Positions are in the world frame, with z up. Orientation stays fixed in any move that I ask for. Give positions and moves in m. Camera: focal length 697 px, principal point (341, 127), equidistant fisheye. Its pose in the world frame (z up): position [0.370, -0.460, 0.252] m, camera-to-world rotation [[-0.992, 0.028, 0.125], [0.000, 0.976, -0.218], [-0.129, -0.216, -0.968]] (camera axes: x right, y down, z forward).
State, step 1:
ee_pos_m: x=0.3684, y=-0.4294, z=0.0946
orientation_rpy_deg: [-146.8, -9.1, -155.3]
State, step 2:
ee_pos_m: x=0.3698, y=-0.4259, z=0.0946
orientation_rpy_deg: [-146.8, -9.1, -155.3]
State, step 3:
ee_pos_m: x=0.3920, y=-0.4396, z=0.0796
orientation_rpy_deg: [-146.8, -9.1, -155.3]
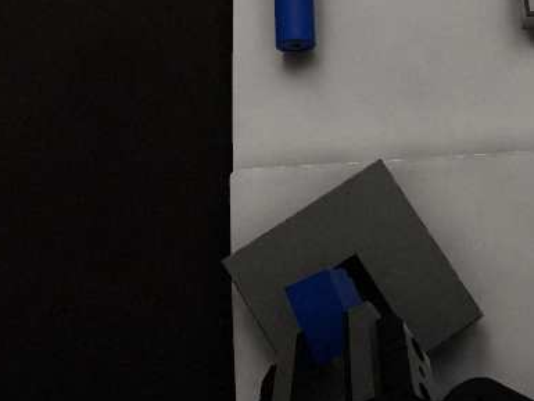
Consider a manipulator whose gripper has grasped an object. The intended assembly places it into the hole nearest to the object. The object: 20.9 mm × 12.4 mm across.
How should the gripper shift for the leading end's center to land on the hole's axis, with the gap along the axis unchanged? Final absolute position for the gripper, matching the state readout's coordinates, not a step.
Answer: x=0.3923, y=-0.4412, z=0.0796
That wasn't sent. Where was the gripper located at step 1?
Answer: x=0.3684, y=-0.4294, z=0.0946
